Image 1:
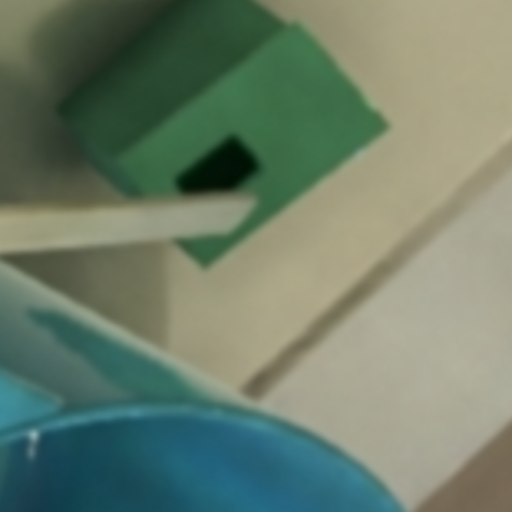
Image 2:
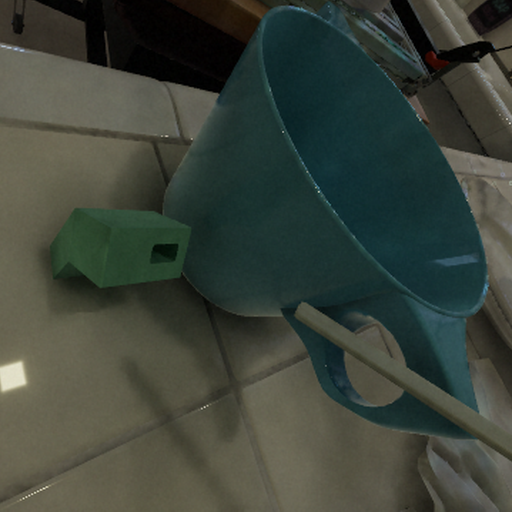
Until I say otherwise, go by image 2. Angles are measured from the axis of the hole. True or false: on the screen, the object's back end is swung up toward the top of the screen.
False
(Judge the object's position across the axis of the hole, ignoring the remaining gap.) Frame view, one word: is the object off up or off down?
up
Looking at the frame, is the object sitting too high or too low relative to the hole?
Too high
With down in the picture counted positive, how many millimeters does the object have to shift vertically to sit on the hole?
2.9 mm
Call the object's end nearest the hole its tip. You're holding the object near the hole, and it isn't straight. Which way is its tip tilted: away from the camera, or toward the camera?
toward
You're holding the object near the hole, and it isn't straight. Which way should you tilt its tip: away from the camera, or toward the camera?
away
